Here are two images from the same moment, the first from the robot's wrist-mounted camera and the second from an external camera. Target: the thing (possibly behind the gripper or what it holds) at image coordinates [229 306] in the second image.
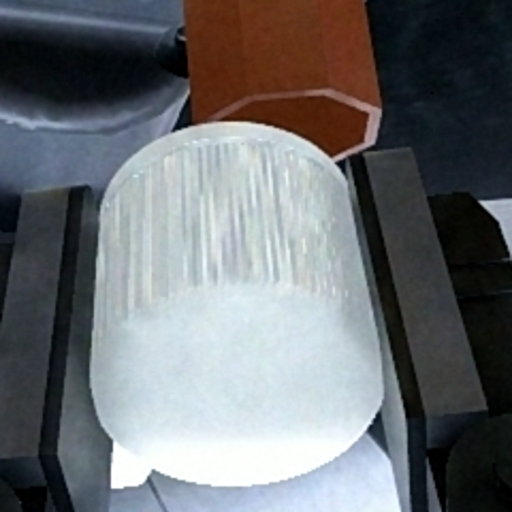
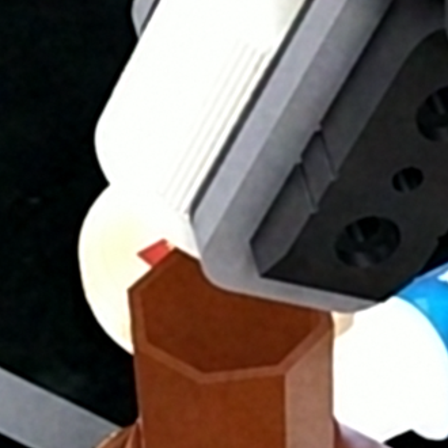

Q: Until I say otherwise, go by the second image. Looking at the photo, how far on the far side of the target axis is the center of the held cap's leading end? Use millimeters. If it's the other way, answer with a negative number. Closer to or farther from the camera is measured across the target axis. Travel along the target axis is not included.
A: +8
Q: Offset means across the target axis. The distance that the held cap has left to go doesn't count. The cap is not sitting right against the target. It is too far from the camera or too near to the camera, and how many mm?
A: Too far from the camera, by 8 mm.
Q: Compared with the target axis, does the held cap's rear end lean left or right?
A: Right
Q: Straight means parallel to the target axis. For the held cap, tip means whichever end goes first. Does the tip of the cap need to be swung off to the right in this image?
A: Yes.
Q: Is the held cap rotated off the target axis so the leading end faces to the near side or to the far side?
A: Near side
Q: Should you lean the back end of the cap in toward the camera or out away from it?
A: toward
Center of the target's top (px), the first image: (285, 135)
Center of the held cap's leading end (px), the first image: (227, 223)
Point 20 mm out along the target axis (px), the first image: (304, 298)
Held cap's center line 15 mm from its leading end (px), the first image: (233, 319)
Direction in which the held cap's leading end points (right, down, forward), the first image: [-0.02, -0.57, 0.82]
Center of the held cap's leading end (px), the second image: (220, 184)
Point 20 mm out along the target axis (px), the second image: (222, 165)
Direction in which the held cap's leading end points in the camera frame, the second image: [-0.45, 0.65, 0.61]
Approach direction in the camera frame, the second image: [0.00, 0.66, 0.75]
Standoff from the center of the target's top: 11 mm
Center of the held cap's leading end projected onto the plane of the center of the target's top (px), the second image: (224, 257)
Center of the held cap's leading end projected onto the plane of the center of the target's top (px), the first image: (219, 139)
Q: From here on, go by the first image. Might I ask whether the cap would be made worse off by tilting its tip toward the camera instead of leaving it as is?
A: No
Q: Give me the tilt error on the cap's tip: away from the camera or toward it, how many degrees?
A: Away from the camera, 27.4°
